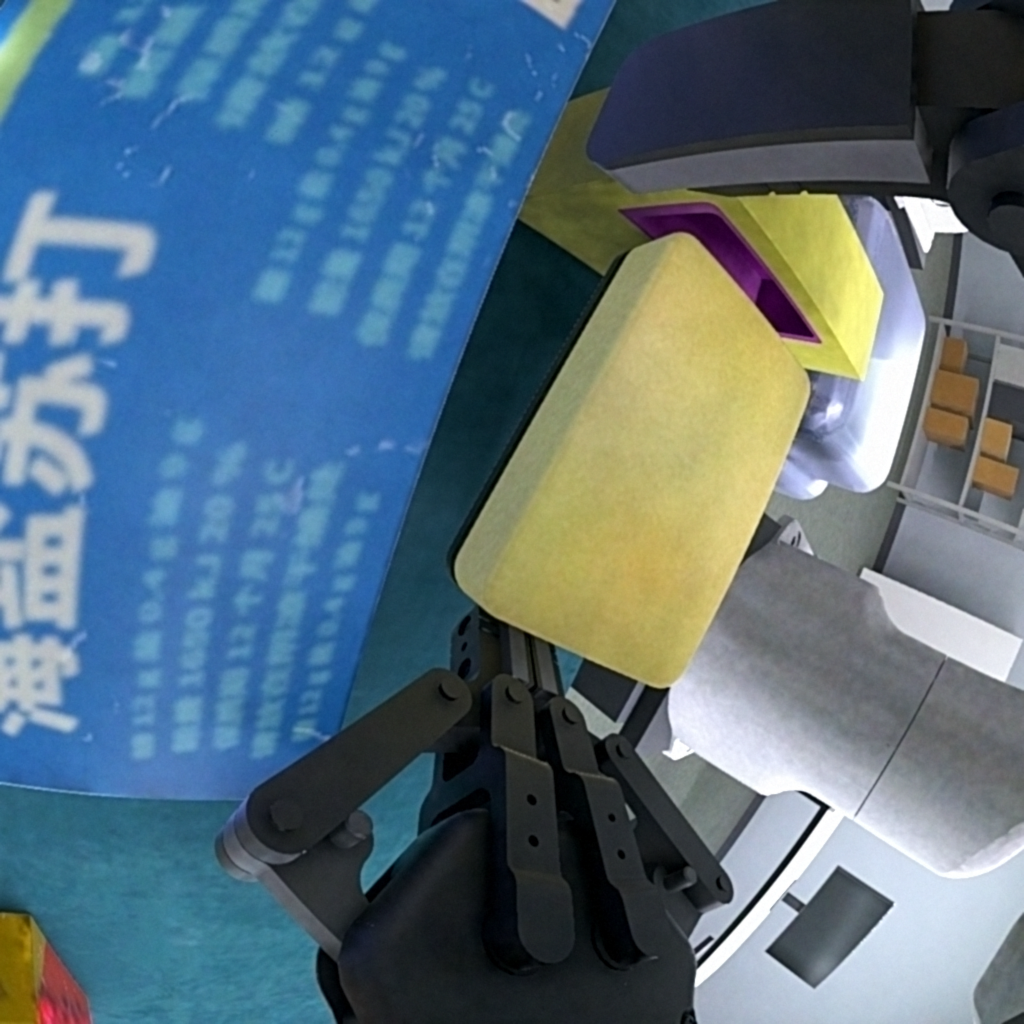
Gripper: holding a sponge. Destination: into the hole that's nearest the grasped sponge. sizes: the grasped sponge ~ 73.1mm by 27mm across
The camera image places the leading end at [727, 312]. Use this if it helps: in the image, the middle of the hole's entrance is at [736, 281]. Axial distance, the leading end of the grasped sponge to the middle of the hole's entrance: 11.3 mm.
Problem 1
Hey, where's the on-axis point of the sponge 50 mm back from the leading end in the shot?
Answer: [664, 447]

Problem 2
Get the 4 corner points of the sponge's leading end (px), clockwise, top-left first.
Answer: [630, 250], [690, 227], [812, 375], [752, 377]

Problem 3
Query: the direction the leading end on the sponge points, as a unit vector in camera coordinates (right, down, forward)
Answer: [0.48, -0.87, 0.07]

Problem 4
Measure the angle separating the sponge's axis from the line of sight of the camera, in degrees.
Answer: 56 degrees

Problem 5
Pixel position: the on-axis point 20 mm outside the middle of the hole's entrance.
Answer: [719, 336]

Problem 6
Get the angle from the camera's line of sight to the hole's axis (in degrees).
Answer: 66 degrees

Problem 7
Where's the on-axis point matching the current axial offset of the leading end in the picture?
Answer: [727, 312]

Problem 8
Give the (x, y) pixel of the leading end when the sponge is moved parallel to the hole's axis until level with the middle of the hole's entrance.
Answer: [736, 281]

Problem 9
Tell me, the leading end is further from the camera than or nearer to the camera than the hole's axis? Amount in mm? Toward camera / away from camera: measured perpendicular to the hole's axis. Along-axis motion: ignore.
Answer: Further, 0.1 mm

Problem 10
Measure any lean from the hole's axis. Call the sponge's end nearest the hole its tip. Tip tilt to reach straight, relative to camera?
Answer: 14° toward the camera.

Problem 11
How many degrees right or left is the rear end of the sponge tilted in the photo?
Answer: 6° left.

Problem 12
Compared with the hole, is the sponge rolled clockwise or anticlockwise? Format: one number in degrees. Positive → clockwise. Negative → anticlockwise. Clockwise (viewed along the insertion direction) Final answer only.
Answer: -14

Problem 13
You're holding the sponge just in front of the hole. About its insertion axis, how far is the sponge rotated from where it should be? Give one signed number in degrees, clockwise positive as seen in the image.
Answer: -14°

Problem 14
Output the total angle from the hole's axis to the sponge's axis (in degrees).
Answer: 15 degrees
